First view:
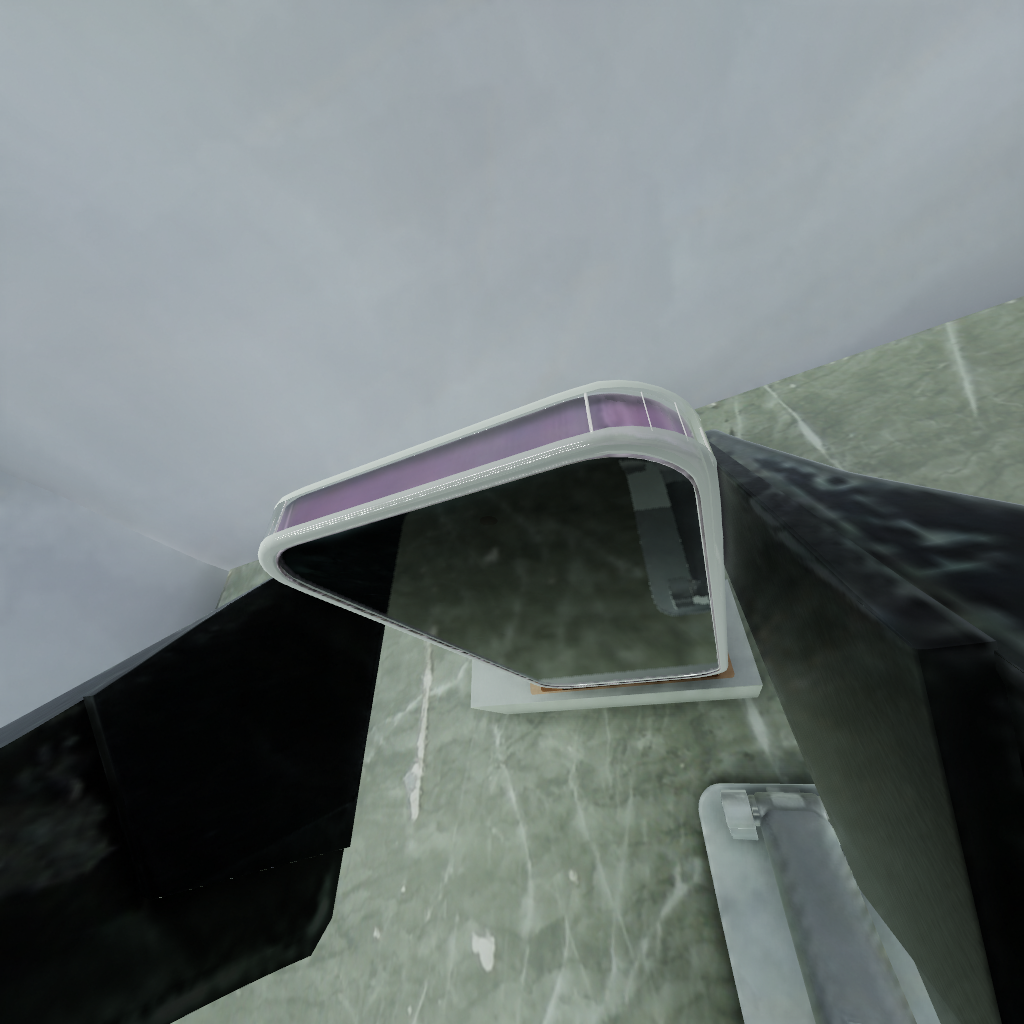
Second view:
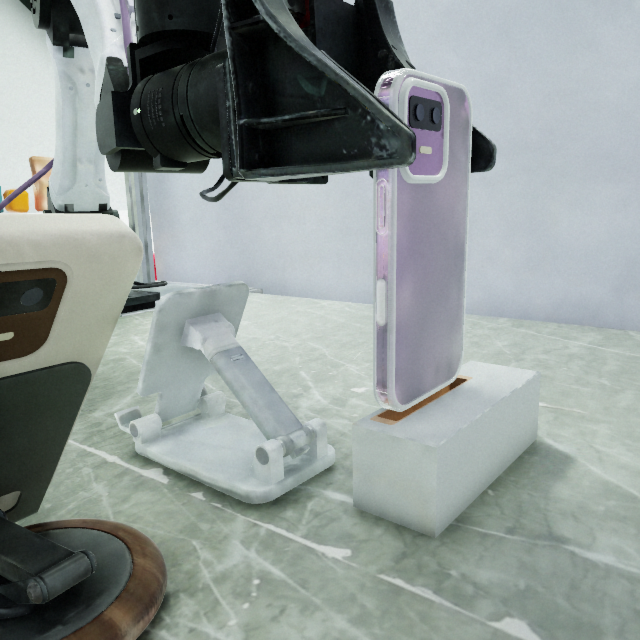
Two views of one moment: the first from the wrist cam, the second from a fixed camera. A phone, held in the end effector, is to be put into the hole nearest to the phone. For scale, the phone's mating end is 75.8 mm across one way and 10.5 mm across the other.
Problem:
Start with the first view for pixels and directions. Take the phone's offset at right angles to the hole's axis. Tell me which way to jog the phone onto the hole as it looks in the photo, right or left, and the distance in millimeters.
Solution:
Left, 4 millimeters
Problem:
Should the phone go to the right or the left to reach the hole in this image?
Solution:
The left
